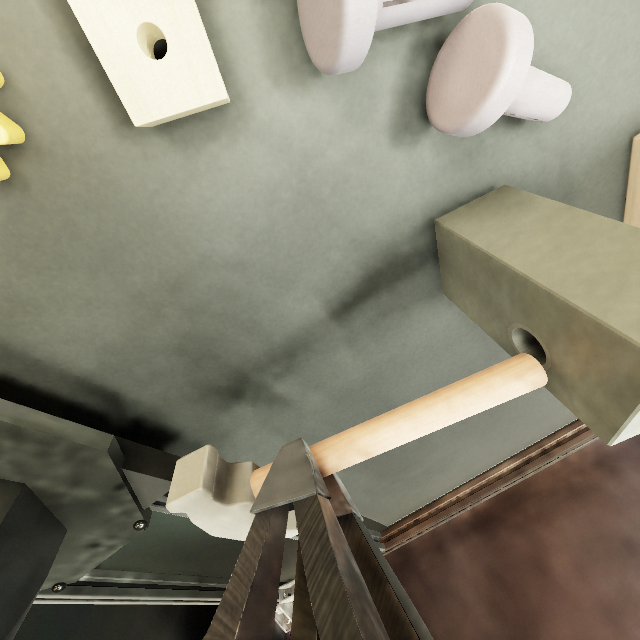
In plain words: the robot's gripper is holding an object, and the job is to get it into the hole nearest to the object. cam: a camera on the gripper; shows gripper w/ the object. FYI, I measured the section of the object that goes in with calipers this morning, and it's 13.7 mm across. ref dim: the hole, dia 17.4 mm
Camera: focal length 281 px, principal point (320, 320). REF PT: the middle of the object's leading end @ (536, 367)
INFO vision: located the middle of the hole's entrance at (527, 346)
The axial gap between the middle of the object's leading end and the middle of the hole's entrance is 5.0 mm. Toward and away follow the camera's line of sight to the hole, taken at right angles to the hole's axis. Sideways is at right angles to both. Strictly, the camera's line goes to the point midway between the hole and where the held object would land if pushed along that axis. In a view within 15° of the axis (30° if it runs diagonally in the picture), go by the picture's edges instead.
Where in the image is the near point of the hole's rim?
(538, 340)
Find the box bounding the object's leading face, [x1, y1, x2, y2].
[523, 351, 550, 383]
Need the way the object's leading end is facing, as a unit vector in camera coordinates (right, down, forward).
[0.88, -0.45, -0.15]
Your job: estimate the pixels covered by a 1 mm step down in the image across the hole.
2.7
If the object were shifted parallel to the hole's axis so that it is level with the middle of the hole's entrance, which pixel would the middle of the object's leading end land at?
(548, 361)
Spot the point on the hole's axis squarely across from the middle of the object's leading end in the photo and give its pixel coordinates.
(516, 351)
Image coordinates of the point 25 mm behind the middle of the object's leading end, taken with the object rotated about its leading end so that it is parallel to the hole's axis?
(476, 395)
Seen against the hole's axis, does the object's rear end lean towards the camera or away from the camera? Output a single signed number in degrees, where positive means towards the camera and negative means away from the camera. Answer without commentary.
-5
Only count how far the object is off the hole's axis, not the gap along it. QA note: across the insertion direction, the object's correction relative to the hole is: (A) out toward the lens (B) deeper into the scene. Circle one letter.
B
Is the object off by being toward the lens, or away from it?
Toward the lens, 4.9 mm.
